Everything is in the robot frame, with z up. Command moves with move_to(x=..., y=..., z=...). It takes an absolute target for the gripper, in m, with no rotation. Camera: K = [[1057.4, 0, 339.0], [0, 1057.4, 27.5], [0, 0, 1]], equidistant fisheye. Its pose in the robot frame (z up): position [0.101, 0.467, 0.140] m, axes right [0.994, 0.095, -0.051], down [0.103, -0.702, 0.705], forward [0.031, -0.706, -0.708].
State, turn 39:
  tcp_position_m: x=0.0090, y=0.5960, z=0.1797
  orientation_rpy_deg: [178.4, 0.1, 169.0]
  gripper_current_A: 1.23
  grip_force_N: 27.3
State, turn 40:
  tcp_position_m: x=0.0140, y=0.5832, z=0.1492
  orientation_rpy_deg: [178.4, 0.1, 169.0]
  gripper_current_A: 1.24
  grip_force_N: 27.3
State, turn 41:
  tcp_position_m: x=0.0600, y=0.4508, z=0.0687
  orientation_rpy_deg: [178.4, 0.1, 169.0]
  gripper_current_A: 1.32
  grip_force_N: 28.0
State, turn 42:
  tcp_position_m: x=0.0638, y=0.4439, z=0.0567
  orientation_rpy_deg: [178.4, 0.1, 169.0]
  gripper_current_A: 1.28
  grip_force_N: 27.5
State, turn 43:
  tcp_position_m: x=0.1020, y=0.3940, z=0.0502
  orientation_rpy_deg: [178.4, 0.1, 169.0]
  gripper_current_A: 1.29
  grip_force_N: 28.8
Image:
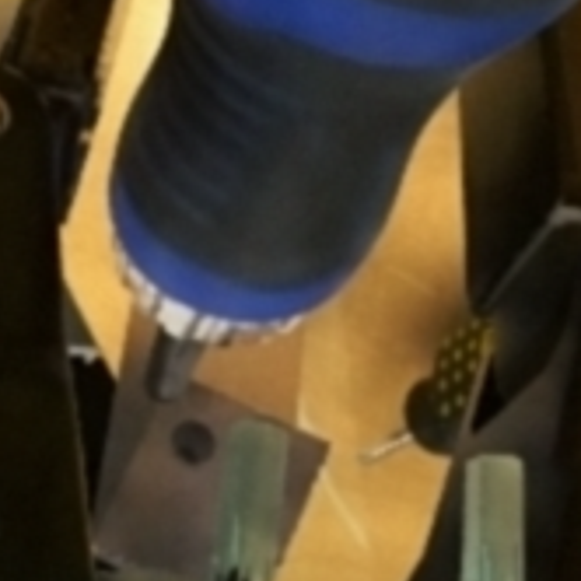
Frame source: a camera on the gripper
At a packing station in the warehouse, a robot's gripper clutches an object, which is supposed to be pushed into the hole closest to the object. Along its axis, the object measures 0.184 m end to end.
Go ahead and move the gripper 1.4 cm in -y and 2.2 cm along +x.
move_to(x=0.1240, y=0.3800, z=0.0502)
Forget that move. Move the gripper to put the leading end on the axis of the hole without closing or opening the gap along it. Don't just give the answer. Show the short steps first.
Now at x=0.1020, y=0.3940, z=0.0502
Move by x=0.0085, y=-0.0030, z=0.0069
x: 0.1020 + 0.0085 = 0.1105
y: 0.3940 - 0.0030 = 0.3910
z: 0.0502 + 0.0069 = 0.0571
So: move_to(x=0.1105, y=0.3910, z=0.0571)
